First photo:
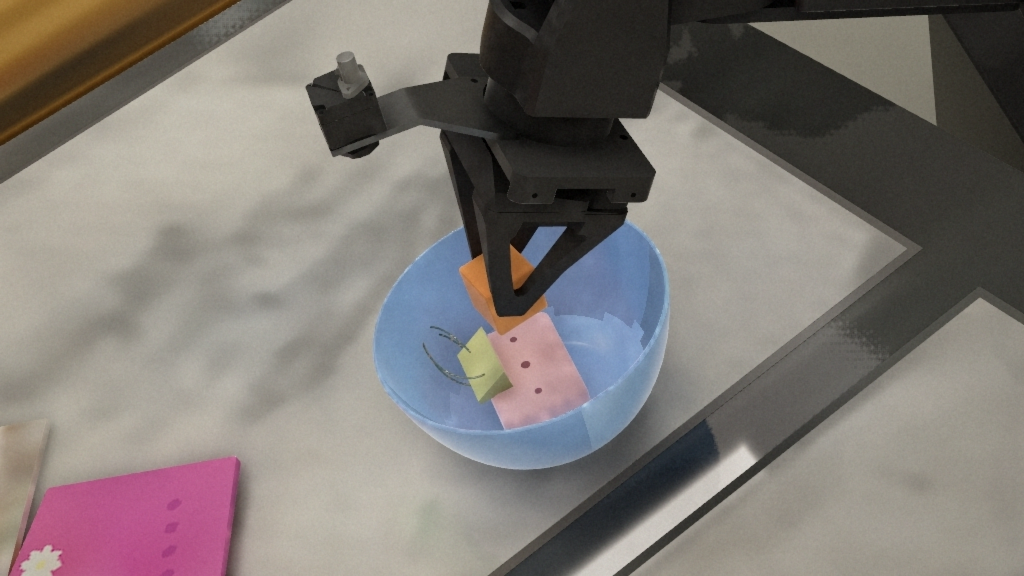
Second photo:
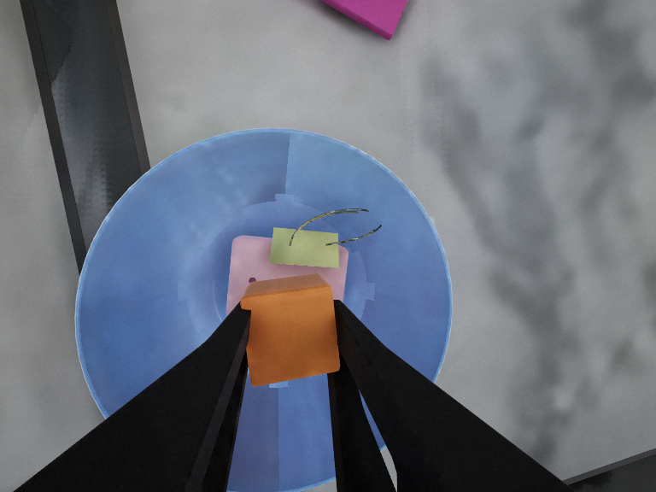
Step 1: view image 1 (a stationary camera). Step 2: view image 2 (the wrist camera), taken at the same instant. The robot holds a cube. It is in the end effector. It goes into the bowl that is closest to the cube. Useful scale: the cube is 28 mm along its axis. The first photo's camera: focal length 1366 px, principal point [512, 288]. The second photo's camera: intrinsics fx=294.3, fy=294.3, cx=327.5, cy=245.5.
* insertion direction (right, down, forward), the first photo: [0.27, 0.67, 0.69]
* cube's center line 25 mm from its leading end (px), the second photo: [291, 333]
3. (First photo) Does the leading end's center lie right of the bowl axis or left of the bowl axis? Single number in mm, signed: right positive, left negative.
-2
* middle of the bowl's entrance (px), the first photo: [517, 309]
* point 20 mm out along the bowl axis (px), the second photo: [286, 331]
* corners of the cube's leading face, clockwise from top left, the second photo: [248, 281], [319, 272], [327, 339], [257, 351]
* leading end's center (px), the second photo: [288, 311]
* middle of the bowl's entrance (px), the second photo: [284, 315]
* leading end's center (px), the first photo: [510, 307]
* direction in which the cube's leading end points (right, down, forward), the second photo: [-0.17, -0.05, 0.98]
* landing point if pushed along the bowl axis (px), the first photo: [512, 309]
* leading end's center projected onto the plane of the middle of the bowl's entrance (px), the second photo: [288, 310]
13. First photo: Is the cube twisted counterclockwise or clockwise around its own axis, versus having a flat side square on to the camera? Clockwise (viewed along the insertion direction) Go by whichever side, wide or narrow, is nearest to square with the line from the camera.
counterclockwise
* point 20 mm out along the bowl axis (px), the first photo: [505, 281]
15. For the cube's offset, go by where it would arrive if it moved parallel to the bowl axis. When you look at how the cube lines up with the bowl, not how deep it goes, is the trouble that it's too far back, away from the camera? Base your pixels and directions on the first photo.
Yes
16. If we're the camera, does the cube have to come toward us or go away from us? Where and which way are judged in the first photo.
toward us
